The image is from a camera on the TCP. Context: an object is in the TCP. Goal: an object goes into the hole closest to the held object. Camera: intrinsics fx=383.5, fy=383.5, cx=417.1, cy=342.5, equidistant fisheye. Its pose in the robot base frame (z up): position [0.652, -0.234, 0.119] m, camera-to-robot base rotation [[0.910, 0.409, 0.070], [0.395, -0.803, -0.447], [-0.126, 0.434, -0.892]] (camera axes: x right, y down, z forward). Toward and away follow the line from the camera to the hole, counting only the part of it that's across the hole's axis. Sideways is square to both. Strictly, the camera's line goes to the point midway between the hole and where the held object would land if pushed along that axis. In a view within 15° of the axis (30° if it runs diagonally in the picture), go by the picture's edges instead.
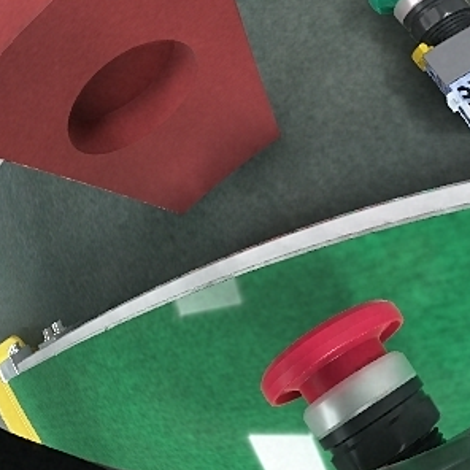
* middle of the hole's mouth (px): [134, 100]
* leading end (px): [321, 337]
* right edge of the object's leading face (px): [380, 299]
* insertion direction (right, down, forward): [-0.57, -0.77, -0.29]
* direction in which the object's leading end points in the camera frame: [-0.56, -0.82, 0.07]
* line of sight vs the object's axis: 77 deg
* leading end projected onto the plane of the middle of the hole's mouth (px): [146, 95]
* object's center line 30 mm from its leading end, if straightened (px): [393, 423]
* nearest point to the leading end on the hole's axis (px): [311, 346]
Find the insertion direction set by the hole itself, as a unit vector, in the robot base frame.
[-0.86, 0.52, 0.00]
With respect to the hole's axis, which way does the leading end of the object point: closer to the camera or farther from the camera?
farther
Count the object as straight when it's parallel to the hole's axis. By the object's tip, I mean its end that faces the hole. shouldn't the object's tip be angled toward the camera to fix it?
yes
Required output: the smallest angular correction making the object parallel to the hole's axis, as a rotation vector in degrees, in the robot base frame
[11, 18, -5]
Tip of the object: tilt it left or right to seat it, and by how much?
Left by 7°
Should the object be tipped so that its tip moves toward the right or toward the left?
Its tip should move toward the left.
